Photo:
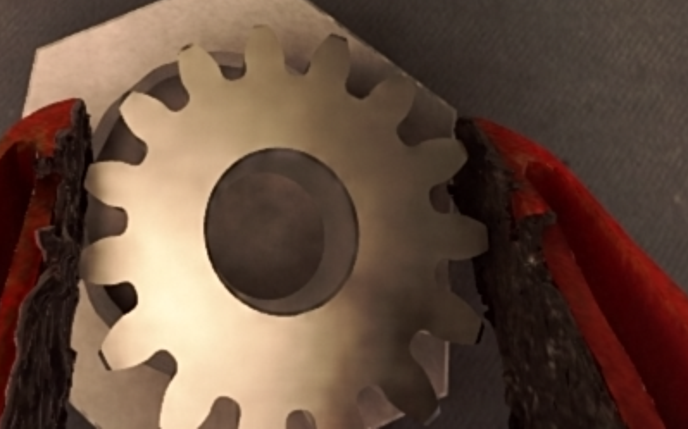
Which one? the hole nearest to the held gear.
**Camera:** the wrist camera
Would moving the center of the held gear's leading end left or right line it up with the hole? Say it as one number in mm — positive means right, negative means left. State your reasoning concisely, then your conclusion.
Leading end at [266, 234], hole at [226, 209]
Gap along the axis ≈ 7.0 mm
Pushed straight in, it lands at [263, 231]
Its miss has a component of 35.7 px right
Scale that way ≈ 7.22 px/mm
Offset = 35.7 / 7.22 = 4.9 mm
=> -4.9
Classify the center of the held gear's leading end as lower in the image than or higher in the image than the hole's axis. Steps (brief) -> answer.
Leading end at [266, 234], hole at [226, 209]
Gap along the axis ≈ 7.0 mm
Pushed straight in, it lands at [263, 231]
Its miss has a component of 22.3 px down in the image
Scale that way ≈ 7.82 px/mm
Offset = 22.3 / 7.82 = 2.9 mm
=> lower
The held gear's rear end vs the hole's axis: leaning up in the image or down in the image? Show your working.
Leading end at [266, 234]
20 mm back along its center line: [277, 230]
If it were straight, that would be at [277, 245]
The difference has a component of 14.9 px up in the image
At about 10.17 px/mm, that's 14.9 / 10.17 = 1.5 mm
Its rear end leans asin(1.5 / 20) = 4° that way, so its leading end points down in the image
=> up
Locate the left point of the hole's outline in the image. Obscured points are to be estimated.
[70, 209]
